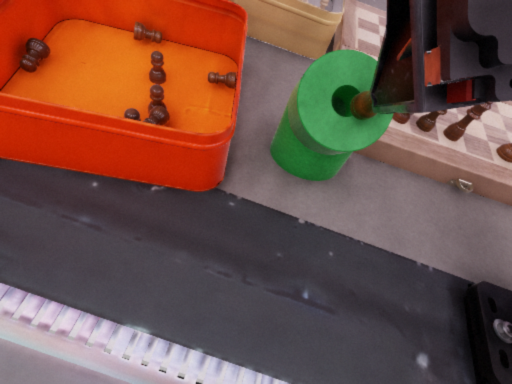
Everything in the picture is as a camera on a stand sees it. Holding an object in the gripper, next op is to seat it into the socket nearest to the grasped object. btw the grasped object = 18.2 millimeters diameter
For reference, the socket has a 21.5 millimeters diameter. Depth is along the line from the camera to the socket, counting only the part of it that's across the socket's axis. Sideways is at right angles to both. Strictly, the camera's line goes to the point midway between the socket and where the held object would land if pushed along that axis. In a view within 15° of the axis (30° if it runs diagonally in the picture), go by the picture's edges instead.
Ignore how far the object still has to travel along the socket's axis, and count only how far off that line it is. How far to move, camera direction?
6.9 mm toward the camera.
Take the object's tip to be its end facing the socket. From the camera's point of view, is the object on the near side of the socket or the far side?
The far side.
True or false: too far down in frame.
True
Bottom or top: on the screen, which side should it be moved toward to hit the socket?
top
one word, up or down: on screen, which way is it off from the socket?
down
